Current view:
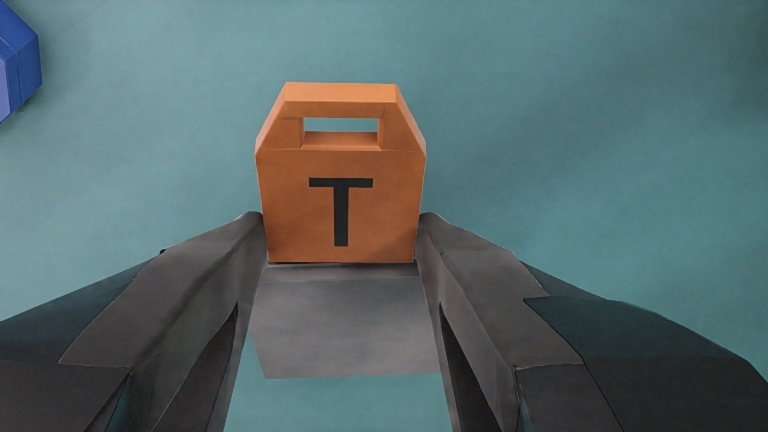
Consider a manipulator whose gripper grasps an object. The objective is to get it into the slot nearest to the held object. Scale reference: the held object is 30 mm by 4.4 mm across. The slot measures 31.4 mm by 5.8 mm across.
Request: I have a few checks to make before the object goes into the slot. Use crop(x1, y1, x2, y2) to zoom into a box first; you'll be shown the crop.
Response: crop(210, 20, 520, 330)
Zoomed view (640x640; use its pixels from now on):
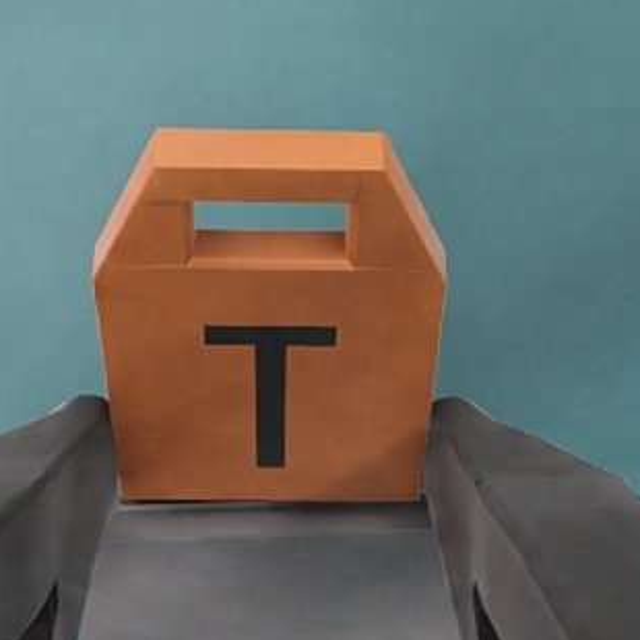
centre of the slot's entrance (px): (272, 477)
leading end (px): (271, 483)
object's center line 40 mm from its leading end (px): (270, 216)
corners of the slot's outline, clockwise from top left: (123, 459), (422, 449), (425, 495), (120, 505)
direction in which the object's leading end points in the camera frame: [-0.04, 0.59, 0.81]
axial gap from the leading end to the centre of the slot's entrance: 2.3 mm
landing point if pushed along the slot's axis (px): (272, 496)

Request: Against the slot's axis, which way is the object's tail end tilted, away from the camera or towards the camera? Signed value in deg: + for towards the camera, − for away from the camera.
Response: +1

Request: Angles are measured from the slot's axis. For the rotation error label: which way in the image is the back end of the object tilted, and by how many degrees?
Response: Right, 4°

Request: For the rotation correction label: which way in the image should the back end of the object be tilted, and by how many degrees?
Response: Left, 4°

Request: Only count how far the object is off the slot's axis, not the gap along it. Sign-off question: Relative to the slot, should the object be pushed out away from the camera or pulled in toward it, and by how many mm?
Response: Out away from the camera, 2.4 mm

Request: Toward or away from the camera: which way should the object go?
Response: Away from the camera
